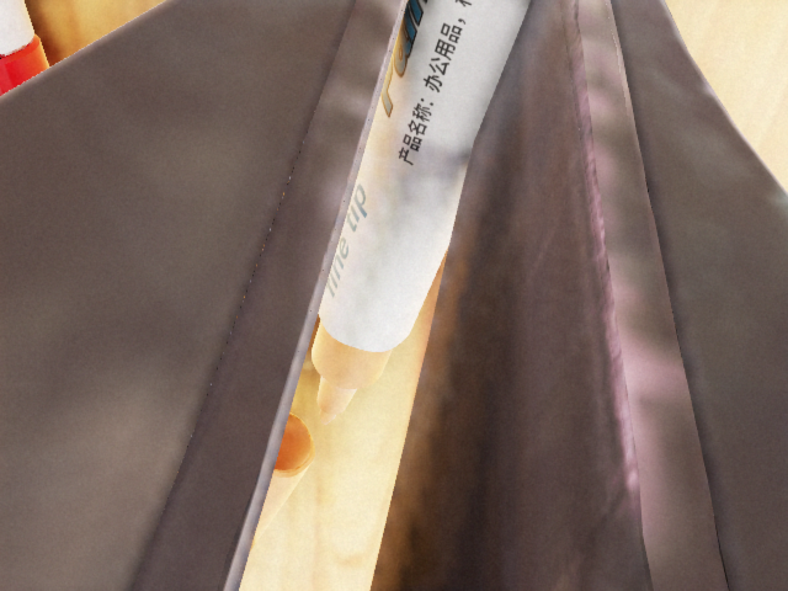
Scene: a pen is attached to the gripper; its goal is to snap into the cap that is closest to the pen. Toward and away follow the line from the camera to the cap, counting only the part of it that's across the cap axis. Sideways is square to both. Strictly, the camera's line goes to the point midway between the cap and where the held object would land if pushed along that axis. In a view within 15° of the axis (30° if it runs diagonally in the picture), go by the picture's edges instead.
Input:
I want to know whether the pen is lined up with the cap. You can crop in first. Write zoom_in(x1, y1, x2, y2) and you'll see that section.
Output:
zoom_in(210, 270, 460, 520)
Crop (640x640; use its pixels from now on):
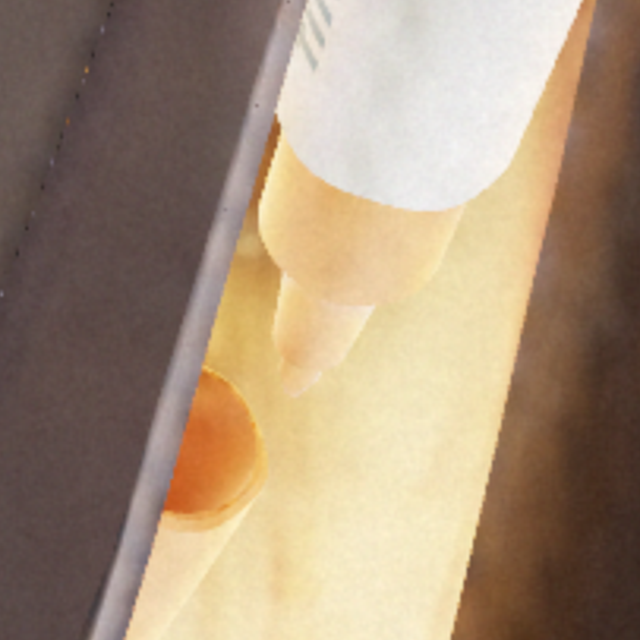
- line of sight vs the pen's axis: 37°
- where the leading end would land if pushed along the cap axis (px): (262, 435)
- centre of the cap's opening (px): (169, 433)
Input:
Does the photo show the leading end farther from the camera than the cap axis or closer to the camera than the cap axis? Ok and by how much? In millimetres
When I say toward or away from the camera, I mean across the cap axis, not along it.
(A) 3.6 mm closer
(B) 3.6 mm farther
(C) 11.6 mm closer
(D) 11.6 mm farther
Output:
B
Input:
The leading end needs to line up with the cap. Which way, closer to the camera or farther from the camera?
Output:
closer
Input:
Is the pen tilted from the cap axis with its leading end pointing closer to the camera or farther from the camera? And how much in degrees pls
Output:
farther, 6°
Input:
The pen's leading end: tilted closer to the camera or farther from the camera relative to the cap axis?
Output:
farther
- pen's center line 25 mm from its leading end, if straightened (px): (475, 105)
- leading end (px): (292, 389)
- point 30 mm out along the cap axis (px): (375, 90)
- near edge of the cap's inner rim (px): (127, 497)
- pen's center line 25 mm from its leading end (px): (397, 104)
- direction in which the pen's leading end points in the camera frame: [-0.27, 0.68, 0.69]
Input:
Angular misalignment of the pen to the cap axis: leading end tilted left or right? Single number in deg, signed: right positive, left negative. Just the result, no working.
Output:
+8
